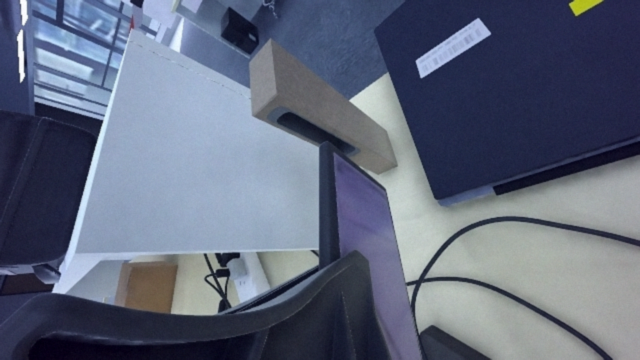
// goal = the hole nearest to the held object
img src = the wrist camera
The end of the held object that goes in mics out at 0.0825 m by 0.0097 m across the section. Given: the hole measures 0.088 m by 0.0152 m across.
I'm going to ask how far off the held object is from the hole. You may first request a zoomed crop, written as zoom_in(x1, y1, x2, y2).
zoom_in(200, 50, 460, 310)
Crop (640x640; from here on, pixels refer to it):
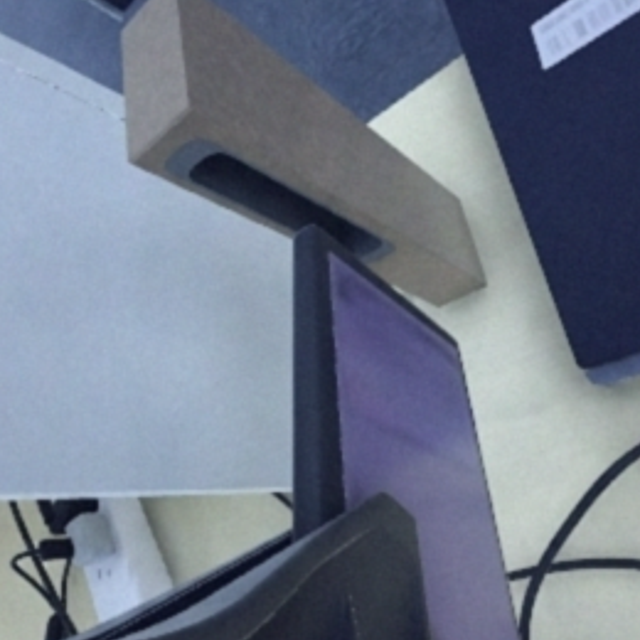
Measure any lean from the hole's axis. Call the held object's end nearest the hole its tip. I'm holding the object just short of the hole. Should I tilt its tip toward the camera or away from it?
Toward the camera.
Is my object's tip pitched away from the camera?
Yes.
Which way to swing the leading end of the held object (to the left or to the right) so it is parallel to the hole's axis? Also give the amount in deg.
left, 6°
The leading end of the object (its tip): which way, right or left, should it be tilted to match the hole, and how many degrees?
Left, 6°
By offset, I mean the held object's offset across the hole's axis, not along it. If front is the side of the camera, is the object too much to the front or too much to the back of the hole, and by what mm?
Too much to the back, 8.5 mm.
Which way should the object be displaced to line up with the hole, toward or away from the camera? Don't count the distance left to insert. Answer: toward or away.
toward
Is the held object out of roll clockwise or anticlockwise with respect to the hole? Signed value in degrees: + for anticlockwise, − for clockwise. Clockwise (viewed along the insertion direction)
0
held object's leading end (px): (383, 290)
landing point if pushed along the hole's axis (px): (364, 213)
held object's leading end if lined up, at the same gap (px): (314, 294)
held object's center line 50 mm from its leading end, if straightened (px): (420, 440)
